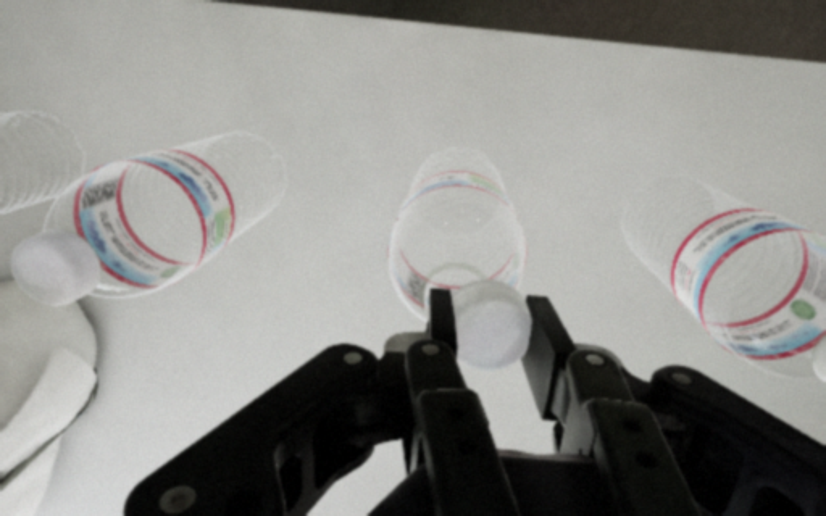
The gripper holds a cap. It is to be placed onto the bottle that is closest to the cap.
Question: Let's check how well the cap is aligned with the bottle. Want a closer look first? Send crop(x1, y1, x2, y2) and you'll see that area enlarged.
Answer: crop(360, 190, 590, 420)
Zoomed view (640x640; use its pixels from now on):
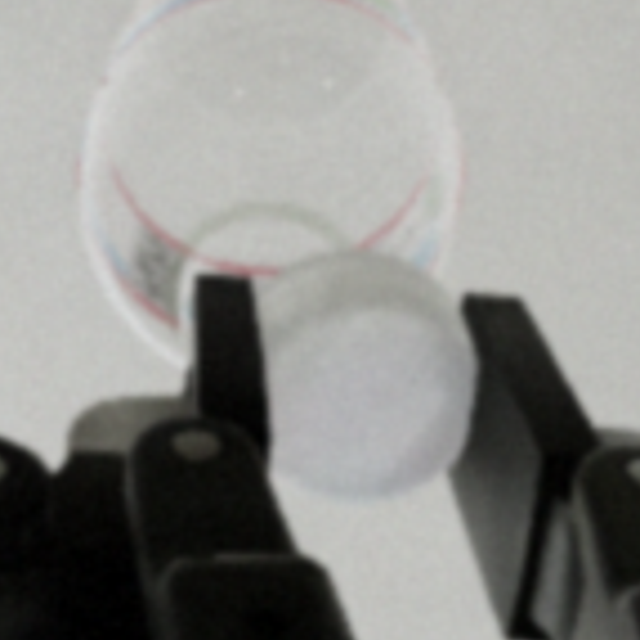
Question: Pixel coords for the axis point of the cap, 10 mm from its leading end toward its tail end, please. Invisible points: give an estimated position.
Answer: (358, 397)
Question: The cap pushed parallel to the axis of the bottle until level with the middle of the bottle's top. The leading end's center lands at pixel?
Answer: (344, 316)
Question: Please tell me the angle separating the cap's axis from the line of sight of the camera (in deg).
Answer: 27
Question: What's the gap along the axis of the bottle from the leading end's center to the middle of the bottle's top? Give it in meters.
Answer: 0.0112 m
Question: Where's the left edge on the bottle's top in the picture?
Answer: (178, 336)
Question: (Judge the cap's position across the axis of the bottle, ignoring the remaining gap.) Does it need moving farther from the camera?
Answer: Yes.
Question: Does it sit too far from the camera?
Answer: No.
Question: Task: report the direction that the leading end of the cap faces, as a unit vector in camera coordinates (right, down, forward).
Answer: [0.03, -0.34, 0.94]
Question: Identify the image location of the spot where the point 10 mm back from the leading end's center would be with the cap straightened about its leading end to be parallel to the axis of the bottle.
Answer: (353, 398)
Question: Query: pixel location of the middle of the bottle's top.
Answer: (265, 333)
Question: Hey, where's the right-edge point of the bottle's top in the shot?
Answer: (354, 330)
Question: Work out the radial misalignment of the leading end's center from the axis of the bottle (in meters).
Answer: 0.0103
